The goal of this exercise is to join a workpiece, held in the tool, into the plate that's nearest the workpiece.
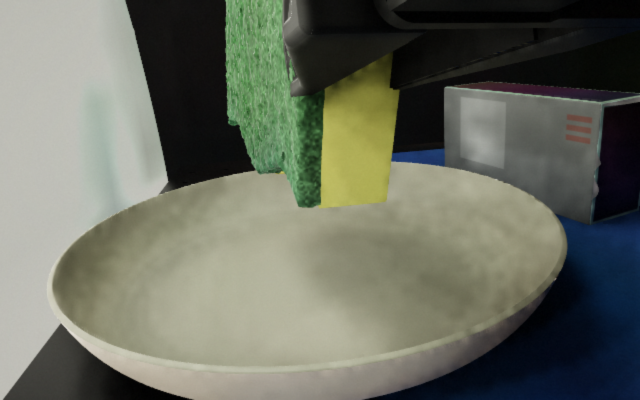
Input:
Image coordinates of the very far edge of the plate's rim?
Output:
(299, 165)
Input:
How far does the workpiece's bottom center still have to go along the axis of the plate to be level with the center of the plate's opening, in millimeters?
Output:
26 mm
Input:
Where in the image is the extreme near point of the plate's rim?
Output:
(322, 365)
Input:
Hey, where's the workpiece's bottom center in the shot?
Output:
(291, 169)
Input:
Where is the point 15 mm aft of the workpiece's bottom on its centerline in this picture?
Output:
(292, 132)
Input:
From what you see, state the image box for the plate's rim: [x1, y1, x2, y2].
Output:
[54, 163, 558, 365]
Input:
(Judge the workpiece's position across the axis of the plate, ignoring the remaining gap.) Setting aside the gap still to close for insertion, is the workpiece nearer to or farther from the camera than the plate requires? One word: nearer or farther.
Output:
nearer
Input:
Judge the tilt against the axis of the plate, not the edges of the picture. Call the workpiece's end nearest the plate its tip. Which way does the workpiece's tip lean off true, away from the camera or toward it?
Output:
Away
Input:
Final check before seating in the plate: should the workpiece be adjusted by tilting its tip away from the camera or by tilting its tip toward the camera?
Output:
It should be adjusted by tilting its tip 5° toward the camera.
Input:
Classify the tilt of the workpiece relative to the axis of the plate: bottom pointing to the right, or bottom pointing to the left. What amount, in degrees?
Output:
6° left
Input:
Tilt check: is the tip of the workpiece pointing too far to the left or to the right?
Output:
left
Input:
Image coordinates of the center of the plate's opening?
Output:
(305, 222)
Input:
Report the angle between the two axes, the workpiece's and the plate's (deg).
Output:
8
